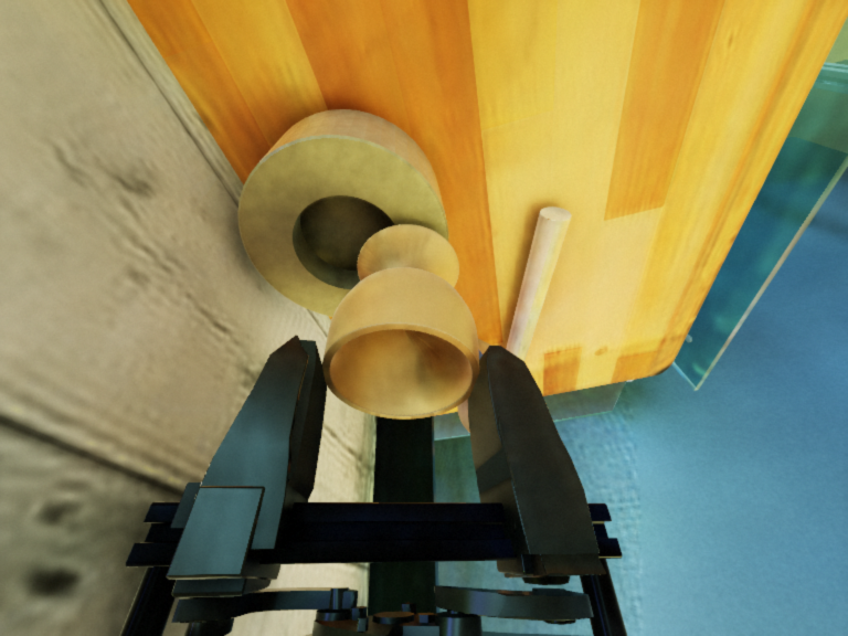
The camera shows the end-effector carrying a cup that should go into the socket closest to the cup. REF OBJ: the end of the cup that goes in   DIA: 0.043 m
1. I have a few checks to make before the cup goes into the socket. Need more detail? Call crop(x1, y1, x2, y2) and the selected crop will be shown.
crop(220, 90, 620, 490)
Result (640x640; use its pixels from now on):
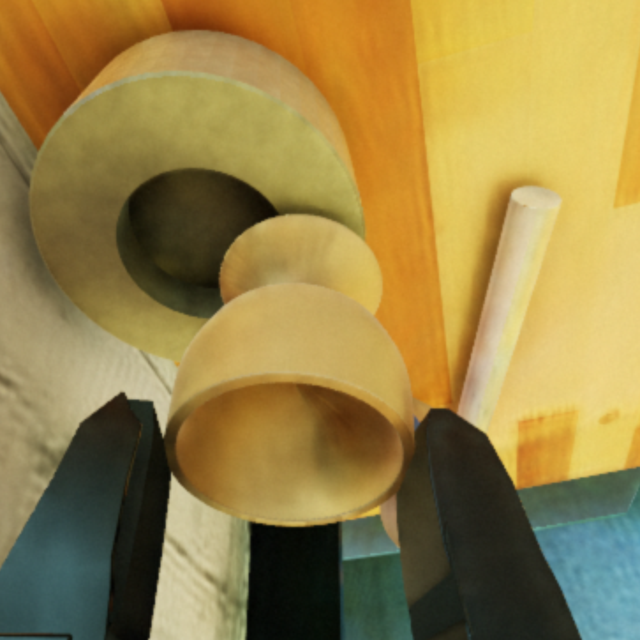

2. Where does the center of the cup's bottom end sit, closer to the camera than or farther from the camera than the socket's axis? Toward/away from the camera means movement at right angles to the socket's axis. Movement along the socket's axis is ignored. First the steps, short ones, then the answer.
Leading end at [301, 285], socket at [205, 252]
Gap along the axis ≈ 2.9 mm
Pushed straight in, it lands at [301, 279]
Its miss has a component of 18.4 px farther from the camera
Scale that way ≈ 3.21 px/mm
Offset = 18.4 / 3.21 = 5.7 mm
Answer: farther

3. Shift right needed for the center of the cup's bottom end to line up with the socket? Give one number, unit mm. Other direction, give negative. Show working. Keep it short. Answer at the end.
Leading end at [301, 285], socket at [205, 252]
Gap along the axis ≈ 2.9 mm
Pushed straight in, it lands at [301, 279]
Its miss has a component of 97.0 px right
Scale that way ≈ 3.81 px/mm
Offset = 97.0 / 3.81 = 25.5 mm
Answer: -25.5

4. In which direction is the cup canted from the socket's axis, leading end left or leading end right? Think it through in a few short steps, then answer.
Leading end at [301, 285]
50 mm back along its center line: [292, 430]
If it were straight, that would be at [309, 432]
The difference has a component of 17.3 px left
At about 5.03 px/mm, that's 17.3 / 5.03 = 3.4 mm
Its tail end leans asin(3.4 / 50) = 4° that way, so its leading end points right
Answer: right

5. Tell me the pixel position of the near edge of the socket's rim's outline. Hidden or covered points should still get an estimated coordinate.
[204, 168]

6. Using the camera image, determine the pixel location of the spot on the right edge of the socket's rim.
[290, 259]

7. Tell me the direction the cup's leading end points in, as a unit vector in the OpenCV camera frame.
[0.00, -0.68, 0.73]
